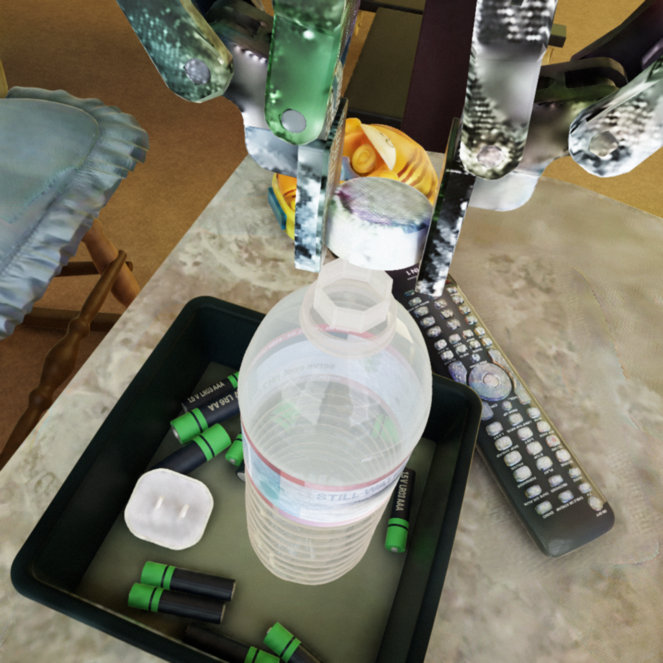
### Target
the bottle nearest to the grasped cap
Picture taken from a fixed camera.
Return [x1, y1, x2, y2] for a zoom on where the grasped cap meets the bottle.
[300, 190, 490, 380]
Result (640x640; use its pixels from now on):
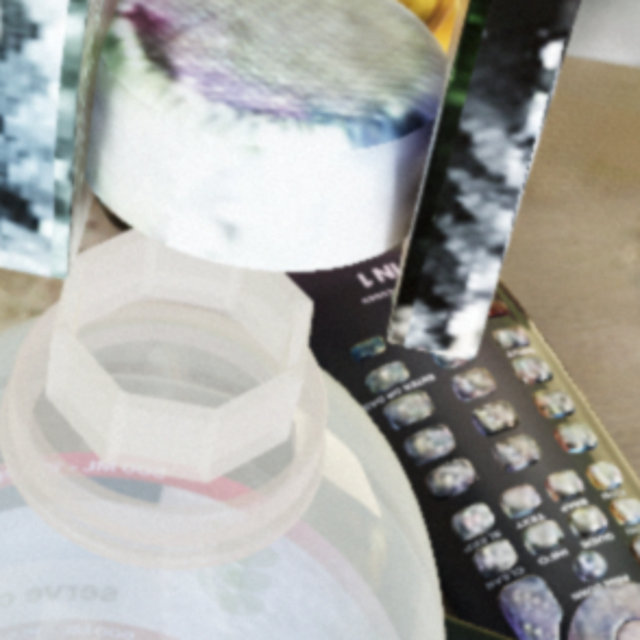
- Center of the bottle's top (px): (184, 318)
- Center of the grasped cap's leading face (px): (254, 165)
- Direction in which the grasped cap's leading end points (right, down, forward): [-0.11, 0.73, 0.67]
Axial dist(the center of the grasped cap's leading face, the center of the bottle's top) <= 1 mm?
No
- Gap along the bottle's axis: 14.7 mm
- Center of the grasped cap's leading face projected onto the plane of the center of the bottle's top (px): (226, 295)
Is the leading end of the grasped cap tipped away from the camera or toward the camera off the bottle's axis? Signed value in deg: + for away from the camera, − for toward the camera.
-11
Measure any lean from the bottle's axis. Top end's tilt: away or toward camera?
away
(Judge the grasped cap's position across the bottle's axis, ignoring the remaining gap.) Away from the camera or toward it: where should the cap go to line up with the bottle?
Toward it
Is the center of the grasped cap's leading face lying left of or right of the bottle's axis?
Right
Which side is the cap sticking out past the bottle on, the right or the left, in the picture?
right
